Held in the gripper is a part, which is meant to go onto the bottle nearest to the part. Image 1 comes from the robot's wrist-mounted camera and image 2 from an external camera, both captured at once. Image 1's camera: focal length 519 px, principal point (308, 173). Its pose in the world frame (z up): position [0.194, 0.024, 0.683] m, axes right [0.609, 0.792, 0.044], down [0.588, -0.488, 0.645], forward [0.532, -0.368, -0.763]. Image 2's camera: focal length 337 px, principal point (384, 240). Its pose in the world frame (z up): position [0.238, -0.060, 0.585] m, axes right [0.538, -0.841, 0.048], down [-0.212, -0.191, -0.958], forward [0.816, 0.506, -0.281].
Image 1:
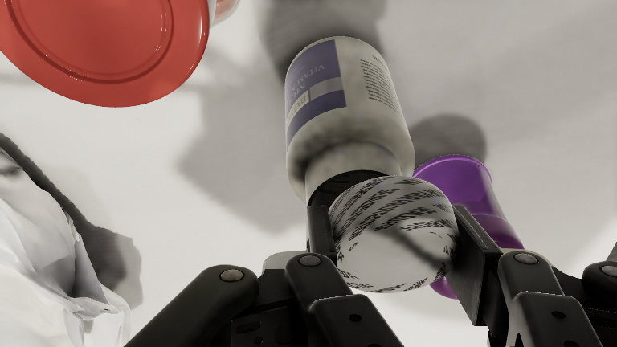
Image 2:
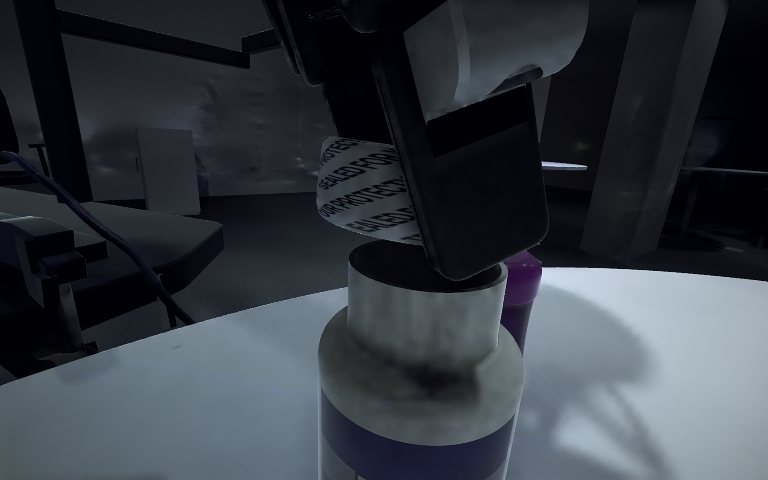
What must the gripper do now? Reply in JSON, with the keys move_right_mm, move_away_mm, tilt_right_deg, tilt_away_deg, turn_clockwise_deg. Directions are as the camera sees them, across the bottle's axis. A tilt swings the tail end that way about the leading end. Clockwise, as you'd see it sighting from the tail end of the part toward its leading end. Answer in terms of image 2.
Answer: {"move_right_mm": 6.0, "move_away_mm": -6.6, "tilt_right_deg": -6, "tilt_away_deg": -2, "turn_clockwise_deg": 0}
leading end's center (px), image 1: (387, 216)
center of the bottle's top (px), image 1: (357, 208)
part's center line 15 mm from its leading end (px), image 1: (394, 255)
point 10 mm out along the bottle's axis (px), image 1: (361, 231)
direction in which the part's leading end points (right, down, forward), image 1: [-0.03, -0.72, 0.69]
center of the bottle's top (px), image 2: (426, 259)
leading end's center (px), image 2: (402, 221)
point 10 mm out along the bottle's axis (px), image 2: (430, 213)
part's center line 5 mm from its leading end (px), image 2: (405, 200)
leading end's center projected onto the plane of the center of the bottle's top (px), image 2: (400, 248)
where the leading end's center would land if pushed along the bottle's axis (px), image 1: (384, 202)
